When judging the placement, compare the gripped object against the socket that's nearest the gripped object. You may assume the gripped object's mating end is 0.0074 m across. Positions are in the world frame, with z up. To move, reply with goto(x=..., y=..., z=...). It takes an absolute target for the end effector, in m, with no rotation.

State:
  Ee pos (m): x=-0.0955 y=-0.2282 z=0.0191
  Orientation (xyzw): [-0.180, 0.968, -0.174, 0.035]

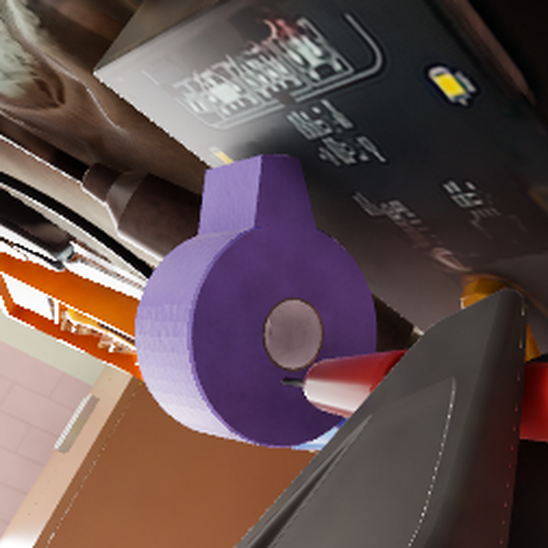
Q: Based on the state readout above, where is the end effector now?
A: x=-0.0955 y=-0.2282 z=0.0191
